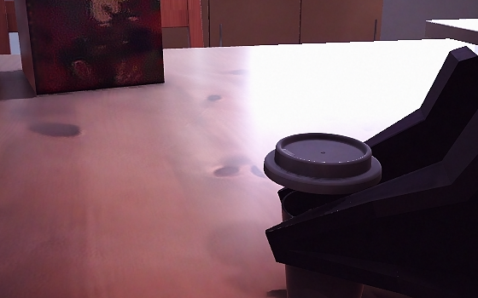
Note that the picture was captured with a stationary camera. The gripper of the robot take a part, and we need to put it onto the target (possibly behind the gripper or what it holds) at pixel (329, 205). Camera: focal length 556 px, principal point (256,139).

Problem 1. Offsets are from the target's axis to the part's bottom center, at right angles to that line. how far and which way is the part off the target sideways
3 mm left
